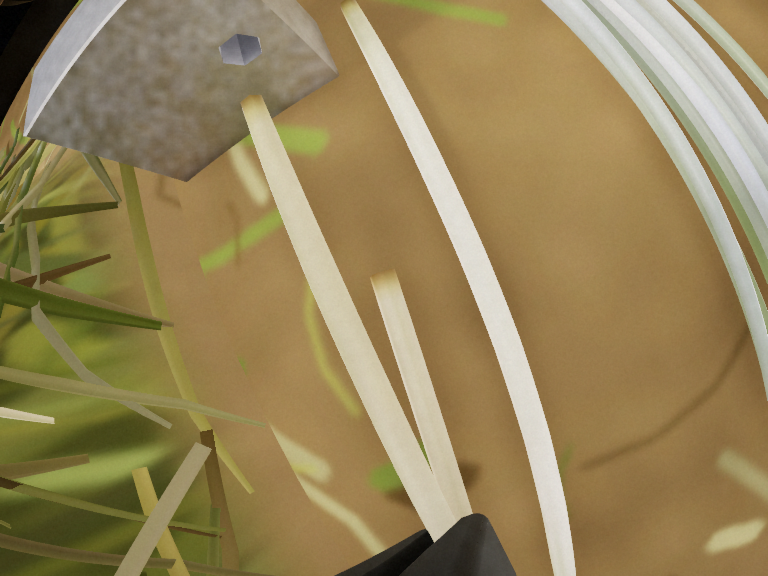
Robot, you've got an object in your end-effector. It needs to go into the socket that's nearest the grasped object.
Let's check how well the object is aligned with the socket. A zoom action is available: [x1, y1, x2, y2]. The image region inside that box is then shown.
[130, 0, 380, 250]
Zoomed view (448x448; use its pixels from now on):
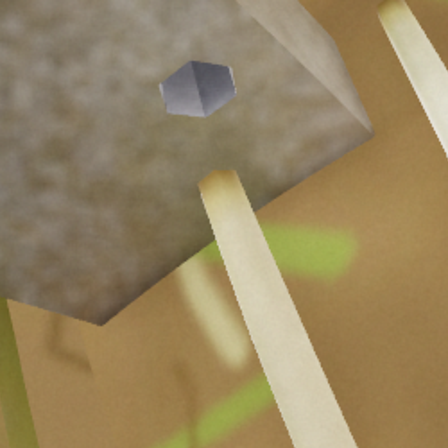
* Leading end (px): (217,183)
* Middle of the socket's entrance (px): (198,89)
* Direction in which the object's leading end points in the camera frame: [-0.44, -0.89, 0.11]
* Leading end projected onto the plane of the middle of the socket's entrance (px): (198,105)

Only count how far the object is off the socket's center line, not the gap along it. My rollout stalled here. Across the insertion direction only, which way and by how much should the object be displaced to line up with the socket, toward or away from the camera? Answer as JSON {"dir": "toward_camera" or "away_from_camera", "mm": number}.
{"dir": "toward_camera", "mm": 2.1}

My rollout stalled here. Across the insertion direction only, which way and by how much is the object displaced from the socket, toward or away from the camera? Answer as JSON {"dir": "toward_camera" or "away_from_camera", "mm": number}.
{"dir": "away_from_camera", "mm": 2.1}

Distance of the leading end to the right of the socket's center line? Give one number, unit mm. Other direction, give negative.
-0.4
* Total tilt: 6°
